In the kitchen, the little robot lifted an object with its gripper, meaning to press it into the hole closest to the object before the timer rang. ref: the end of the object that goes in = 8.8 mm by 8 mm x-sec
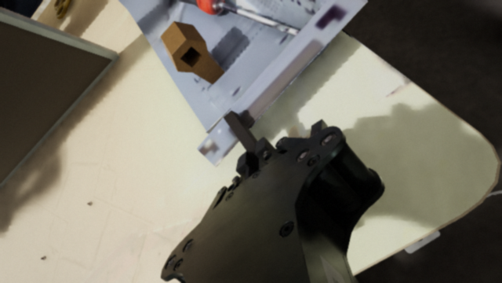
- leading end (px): (230, 115)
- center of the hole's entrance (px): (191, 57)
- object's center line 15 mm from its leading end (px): (241, 131)
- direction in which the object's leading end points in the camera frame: [-0.54, -0.78, 0.32]
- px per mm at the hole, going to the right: 1.2
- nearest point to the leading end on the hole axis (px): (228, 112)
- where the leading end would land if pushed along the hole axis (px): (193, 60)
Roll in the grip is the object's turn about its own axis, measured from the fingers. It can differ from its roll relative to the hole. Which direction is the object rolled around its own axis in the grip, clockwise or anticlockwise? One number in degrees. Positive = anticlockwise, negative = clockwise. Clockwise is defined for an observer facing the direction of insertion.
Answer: -1
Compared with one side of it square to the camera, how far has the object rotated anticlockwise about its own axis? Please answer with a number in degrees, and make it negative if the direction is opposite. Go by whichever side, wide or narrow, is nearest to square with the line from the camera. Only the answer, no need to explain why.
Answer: 16
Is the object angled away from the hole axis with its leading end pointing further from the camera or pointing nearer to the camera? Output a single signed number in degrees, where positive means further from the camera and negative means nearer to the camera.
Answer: -9
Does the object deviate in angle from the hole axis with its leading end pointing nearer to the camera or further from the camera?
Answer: nearer
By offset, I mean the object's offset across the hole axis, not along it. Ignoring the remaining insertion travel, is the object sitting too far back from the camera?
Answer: Yes.
